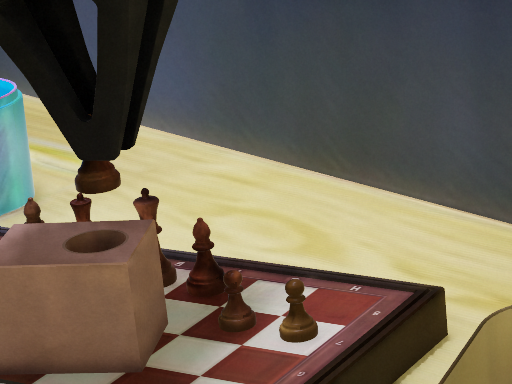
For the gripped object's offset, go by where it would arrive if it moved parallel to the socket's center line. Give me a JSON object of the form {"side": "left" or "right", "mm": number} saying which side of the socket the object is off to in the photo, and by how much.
{"side": "right", "mm": 3.5}
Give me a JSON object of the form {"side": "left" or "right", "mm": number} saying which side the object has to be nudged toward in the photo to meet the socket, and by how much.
{"side": "left", "mm": 3.5}
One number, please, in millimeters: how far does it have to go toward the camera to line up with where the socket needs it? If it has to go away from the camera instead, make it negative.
+10.7 mm
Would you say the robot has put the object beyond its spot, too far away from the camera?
Yes
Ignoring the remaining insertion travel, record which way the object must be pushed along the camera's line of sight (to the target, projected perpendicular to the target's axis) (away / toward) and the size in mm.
Toward, 10.7 mm
